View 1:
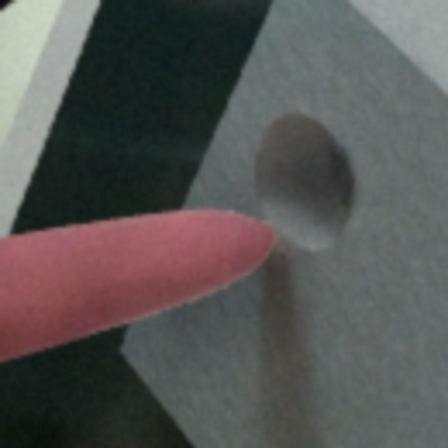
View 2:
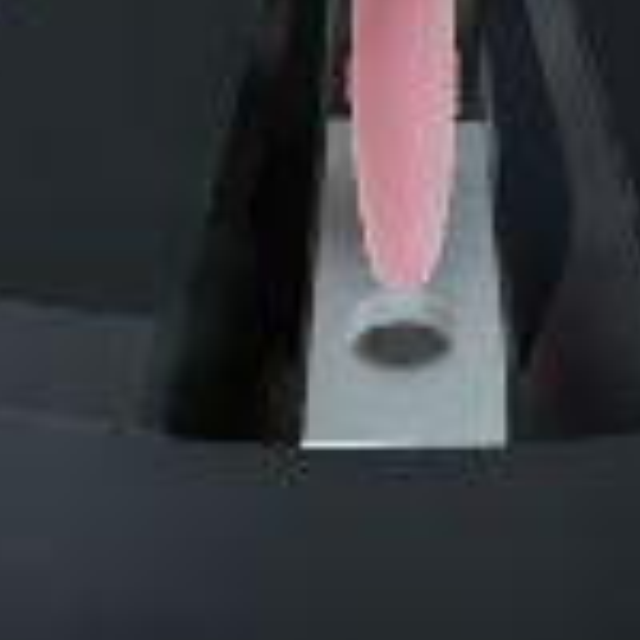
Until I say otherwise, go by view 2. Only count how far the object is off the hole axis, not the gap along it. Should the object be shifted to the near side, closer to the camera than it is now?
Yes

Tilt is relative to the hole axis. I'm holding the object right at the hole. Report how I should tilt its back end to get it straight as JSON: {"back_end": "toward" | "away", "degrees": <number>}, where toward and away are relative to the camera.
{"back_end": "toward", "degrees": 3}

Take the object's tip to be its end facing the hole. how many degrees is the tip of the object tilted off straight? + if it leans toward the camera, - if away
+3°
